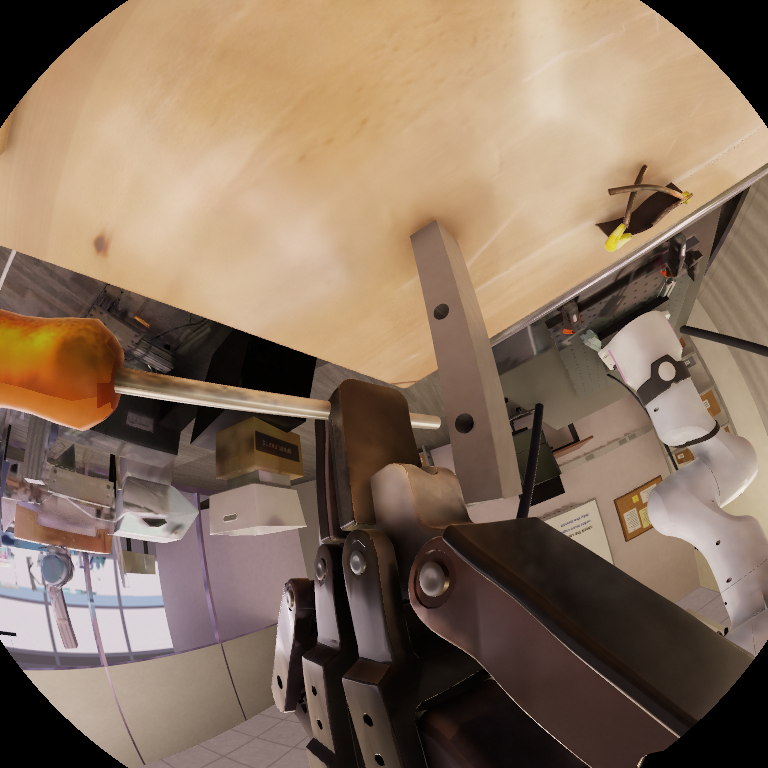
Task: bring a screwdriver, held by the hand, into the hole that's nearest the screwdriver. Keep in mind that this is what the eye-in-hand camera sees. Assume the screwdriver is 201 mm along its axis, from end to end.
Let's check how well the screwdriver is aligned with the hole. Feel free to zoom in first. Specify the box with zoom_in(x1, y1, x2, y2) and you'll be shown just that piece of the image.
zoom_in(390, 400, 490, 500)
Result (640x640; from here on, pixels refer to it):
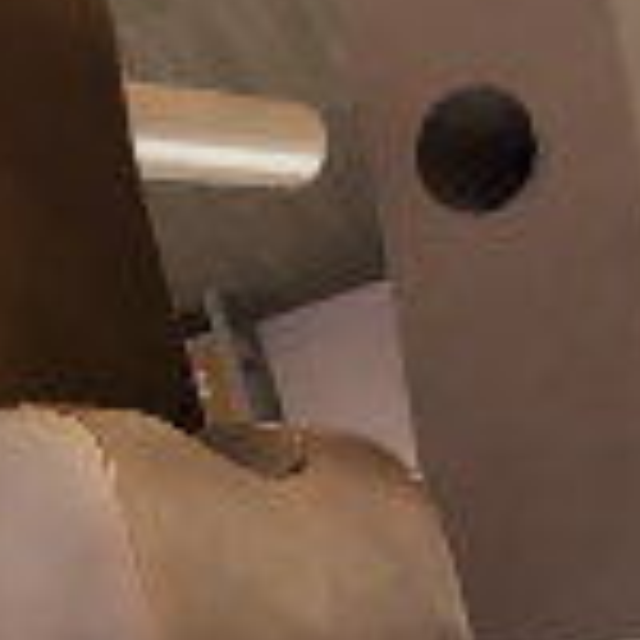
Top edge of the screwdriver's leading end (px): (307,103)
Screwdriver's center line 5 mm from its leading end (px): (230,139)
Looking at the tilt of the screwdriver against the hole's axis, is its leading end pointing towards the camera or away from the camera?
Towards
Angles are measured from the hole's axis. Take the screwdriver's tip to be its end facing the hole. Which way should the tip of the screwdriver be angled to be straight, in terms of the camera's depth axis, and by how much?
Away from the camera, 12°
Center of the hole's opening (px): (475,149)
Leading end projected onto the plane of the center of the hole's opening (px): (491,188)
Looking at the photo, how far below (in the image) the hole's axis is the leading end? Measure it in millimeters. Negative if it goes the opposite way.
2
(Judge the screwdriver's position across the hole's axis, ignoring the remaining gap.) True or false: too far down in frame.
True
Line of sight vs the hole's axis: 28°
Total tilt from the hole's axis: 13°
